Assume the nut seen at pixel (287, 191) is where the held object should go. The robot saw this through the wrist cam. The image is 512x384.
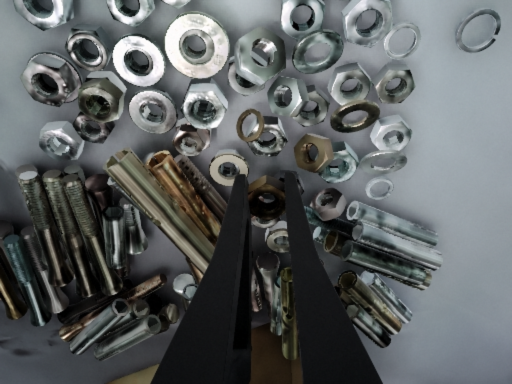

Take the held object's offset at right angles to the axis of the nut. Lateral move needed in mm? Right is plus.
7.9 mm

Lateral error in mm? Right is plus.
-7.9 mm

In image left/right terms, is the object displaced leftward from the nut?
Yes

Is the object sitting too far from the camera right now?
No

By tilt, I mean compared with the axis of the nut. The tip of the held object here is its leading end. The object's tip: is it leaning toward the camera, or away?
away
